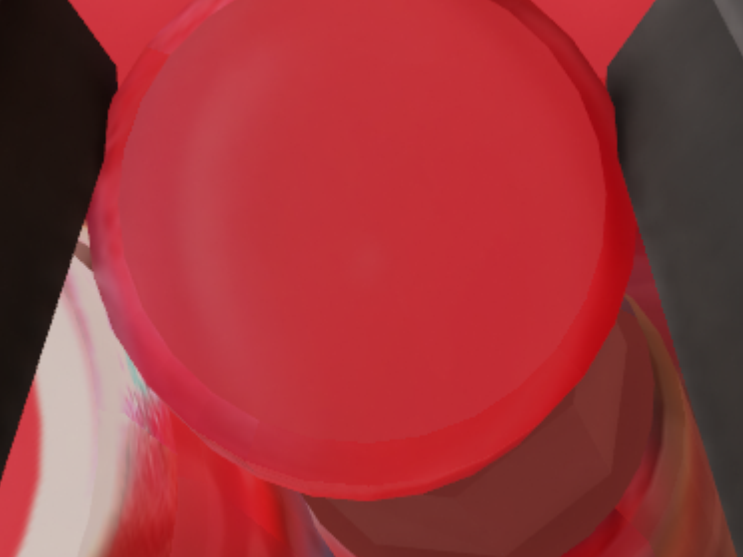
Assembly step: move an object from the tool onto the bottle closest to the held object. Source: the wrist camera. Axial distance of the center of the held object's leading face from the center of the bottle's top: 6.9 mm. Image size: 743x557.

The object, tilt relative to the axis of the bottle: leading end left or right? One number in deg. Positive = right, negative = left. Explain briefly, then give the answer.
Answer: Leading end at (362, 258)
20 mm back along its center line: (362, 197)
If it were straight, that would be at (270, 129)
The difference has a component of 88.1 px right
At about 18.95 px/mm, that's 88.1 / 18.95 = 4.6 mm
Its back end leans asin(4.6 / 20) = 13° that way, so its leading end points left
So: -13
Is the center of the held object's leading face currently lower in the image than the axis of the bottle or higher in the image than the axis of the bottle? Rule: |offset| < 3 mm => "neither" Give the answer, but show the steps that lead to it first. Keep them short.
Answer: Leading end at (362, 258), bottle at (408, 319)
Gap along the axis ≈ 6.9 mm
Pushed straight on, it lands at (388, 295)
Its miss has a component of 25.5 px toward the top of the picture
Scale that way ≈ 15.14 px/mm
Offset = 25.5 / 15.14 = 1.7 mm
So: neither
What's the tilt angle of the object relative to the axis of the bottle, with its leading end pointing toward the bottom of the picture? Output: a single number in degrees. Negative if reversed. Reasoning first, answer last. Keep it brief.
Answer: Leading end at (362, 258)
20 mm back along its center line: (362, 197)
If it were straight, that would be at (270, 129)
The difference has a component of 68.4 px toward the bottom of the picture
At about 18.06 px/mm, that's 68.4 / 18.06 = 3.8 mm
Its back end leans asin(3.8 / 20) = 11° that way, so its leading end points toward the top of the picture
So: -11
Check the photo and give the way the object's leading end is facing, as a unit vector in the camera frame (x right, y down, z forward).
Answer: [-0.01, 0.14, 0.99]
